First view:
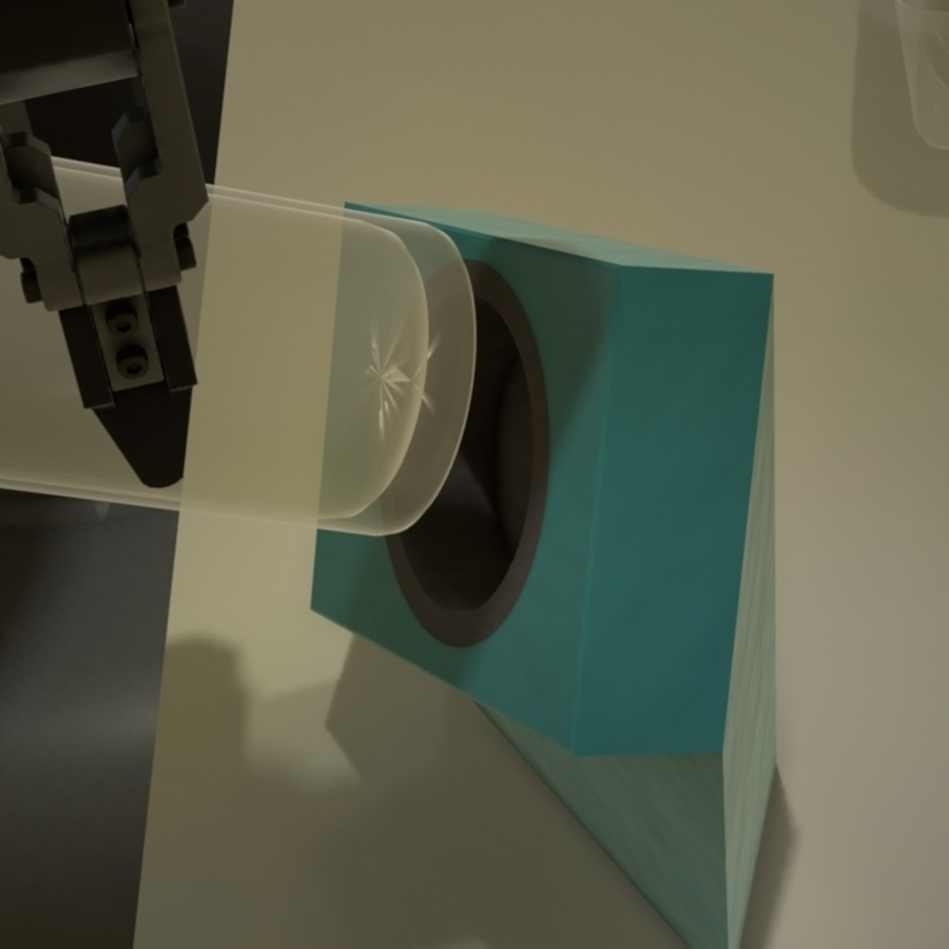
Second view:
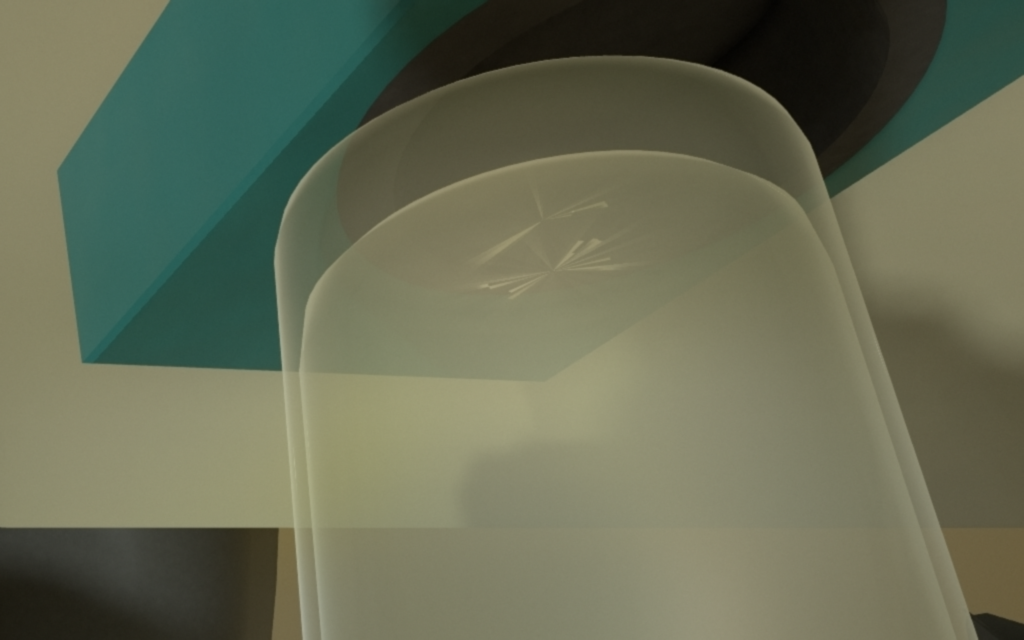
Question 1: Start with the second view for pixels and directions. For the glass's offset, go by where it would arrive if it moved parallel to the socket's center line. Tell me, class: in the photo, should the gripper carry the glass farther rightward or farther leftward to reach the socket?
It should carry it farther rightward.

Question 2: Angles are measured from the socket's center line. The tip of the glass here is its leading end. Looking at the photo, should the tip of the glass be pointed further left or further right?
It should be pointed further left.

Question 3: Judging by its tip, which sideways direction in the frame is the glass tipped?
Right

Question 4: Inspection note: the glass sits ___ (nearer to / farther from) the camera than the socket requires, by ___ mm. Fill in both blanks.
Nearer to, 5.9 mm

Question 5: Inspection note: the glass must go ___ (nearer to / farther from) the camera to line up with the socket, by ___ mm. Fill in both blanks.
Farther from, 5.9 mm

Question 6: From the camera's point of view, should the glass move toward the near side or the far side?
Toward the far side.

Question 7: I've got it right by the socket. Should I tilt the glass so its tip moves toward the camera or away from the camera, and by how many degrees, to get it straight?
Tip toward the camera, 3°
